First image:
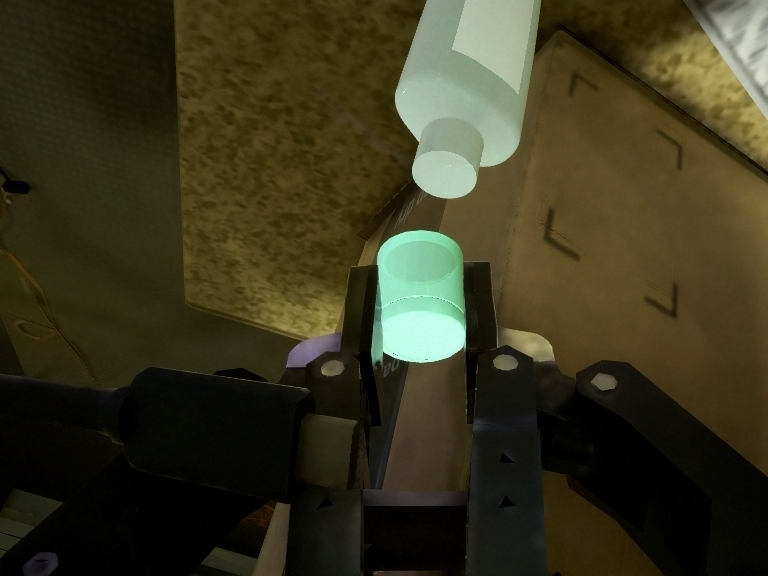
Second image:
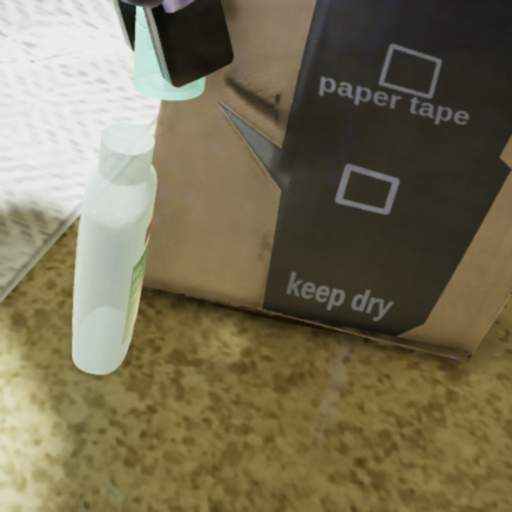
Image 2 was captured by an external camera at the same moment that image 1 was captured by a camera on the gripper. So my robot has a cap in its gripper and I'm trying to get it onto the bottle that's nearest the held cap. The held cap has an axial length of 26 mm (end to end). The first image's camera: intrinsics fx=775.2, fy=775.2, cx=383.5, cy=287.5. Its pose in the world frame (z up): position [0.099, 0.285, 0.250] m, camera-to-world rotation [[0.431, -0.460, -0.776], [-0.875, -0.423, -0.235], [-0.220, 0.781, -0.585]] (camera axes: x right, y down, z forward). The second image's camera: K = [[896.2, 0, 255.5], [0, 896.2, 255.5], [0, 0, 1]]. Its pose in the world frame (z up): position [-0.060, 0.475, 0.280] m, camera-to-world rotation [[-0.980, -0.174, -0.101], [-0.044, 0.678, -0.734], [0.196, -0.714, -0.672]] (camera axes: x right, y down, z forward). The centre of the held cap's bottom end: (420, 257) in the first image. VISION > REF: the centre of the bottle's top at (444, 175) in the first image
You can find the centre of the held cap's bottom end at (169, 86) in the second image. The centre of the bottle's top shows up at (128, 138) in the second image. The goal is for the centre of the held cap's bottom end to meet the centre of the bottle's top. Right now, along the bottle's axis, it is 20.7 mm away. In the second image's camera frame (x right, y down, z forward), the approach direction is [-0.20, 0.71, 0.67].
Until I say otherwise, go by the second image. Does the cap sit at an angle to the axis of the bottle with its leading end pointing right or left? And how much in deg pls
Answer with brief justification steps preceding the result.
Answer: Leading end at (169, 86)
10 mm back along its center line: (170, 56)
If it were straight, that would be at (173, 59)
The difference has a component of 2.8 px left
At about 3.26 px/mm, that's 2.8 / 3.26 = 0.9 mm
Its tail end leans asin(0.9 / 10) = 5° that way, so its leading end points right
=> right, 5°

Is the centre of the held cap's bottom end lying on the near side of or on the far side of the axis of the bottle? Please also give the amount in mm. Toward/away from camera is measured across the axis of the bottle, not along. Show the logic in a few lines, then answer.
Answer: The second image: leading end at (169, 86), bottle at (128, 138)
The first image: leading end at (420, 257), bottle at (444, 175)
Let g be the gap along the axis, d the offset away from the second image's camera, and s the offset to the right in the second image
s ≈ 10.7 mm
In the second image it looks 17.9 mm out along the axis: 0.8 g + 0.59 d - 0.01 s = 17.9
In the first image it looks -0.8 mm across the axis (right is positive): 0.96 d - 0.29 s = -0.8
Solving: g = 20.7 mm, d = 2.4 mm
=> far side, 2.4 mm

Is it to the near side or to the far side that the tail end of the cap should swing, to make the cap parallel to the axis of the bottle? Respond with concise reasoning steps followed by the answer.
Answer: Leading end at (169, 86)
10 mm back along its center line: (170, 56)
If it were straight, that would be at (173, 59)
The difference has a component of 3.1 px to the far side
At about 1.71 px/mm, that's 3.1 / 1.71 = 1.8 mm
Its tail end leans asin(1.8 / 10) = 10° that way, so its leading end points to the near side
=> near side
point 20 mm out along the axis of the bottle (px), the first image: (430, 230)
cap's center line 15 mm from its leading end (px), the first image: (420, 304)
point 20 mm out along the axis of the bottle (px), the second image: (134, 87)
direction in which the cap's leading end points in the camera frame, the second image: [-0.11, 0.84, 0.54]
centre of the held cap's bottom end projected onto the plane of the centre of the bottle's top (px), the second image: (160, 139)
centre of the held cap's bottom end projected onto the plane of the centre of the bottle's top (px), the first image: (434, 201)

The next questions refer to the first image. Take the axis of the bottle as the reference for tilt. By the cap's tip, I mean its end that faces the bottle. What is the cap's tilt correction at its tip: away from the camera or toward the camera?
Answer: The tip needs 2° toward the camera.
